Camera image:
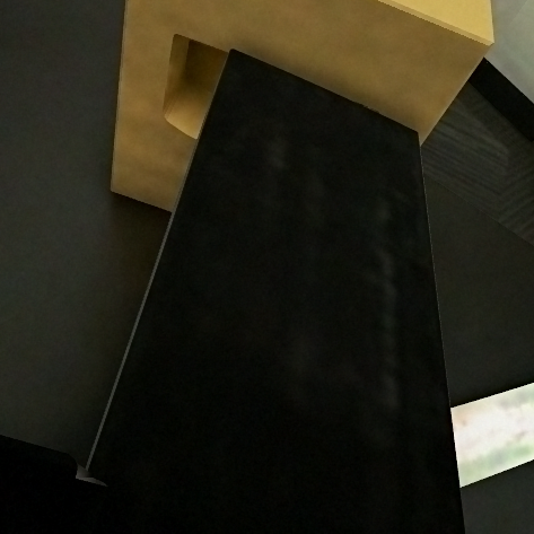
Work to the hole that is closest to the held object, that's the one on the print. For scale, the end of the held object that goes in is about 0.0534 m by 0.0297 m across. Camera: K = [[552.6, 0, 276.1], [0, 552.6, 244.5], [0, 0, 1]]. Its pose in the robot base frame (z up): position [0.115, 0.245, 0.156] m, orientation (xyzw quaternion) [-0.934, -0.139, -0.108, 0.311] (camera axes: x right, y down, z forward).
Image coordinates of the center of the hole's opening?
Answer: (263, 118)
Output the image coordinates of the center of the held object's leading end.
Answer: (305, 132)
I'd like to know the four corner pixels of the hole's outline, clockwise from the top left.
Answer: (174, 31), (381, 111), (335, 189), (158, 125)
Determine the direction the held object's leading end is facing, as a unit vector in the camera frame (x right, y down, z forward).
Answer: [0.11, -0.72, 0.69]
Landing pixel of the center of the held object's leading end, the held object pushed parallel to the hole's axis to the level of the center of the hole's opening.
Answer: (306, 125)
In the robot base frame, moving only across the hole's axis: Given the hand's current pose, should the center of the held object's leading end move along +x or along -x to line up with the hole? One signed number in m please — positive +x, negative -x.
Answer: -0.012
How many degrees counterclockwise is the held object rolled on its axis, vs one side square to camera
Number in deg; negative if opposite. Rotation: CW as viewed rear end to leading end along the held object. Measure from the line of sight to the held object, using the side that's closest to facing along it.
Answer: -19
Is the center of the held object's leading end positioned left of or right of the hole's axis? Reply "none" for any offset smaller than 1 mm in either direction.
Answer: right
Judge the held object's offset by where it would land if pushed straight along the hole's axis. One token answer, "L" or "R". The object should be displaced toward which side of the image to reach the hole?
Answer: L
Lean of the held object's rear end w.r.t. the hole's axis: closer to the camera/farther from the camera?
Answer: closer
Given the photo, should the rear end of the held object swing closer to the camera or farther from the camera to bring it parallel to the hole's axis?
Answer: farther
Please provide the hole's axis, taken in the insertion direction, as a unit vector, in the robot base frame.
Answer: [0.00, 1.00, 0.00]
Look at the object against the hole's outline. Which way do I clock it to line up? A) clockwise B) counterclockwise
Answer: B
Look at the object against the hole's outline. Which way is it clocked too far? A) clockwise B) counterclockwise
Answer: A
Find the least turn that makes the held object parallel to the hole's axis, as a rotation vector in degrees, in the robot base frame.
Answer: [6, 0, -3]
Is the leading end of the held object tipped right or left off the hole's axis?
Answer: left
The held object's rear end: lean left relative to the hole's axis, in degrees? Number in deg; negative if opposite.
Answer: -4
